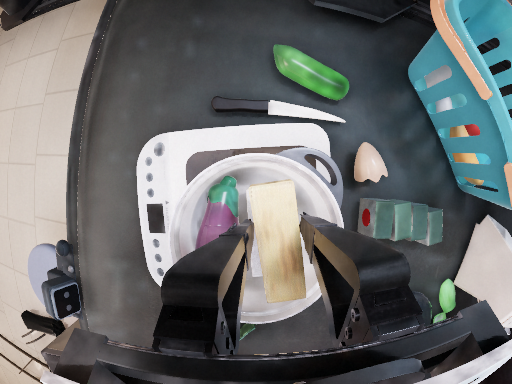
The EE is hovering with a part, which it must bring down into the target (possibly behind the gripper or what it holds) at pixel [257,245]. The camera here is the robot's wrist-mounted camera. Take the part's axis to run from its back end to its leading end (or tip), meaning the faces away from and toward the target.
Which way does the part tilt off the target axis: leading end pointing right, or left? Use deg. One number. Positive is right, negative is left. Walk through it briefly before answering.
Leading end at (279, 242)
10 mm back along its center line: (280, 248)
If it were straight, that would be at (281, 246)
The difference has a component of 1.4 px left
At about 1.75 px/mm, that's 1.4 / 1.75 = 0.8 mm
Its back end leans asin(0.8 / 10) = 5° that way, so its leading end points right
Answer: 5

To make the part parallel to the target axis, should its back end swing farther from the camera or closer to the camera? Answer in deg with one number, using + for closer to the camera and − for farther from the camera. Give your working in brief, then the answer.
If it were straight, the part would be seen about 16° from end-on
It's seen about 21° from end-on
Its back end leans 21 - 16 = 5° farther from the camera, so its leading end points closer to the camera
Answer: 5

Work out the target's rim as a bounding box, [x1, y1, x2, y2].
[172, 155, 342, 320]

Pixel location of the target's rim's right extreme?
(341, 220)

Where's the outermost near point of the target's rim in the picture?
(233, 158)

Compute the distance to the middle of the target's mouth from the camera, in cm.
15.6 cm

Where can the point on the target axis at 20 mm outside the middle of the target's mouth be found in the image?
(258, 255)

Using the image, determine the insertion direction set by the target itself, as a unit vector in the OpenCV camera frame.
[-0.02, -0.05, 1.00]

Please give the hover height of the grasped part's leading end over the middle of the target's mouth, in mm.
5.1

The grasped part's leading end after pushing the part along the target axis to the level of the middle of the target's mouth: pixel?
(278, 240)
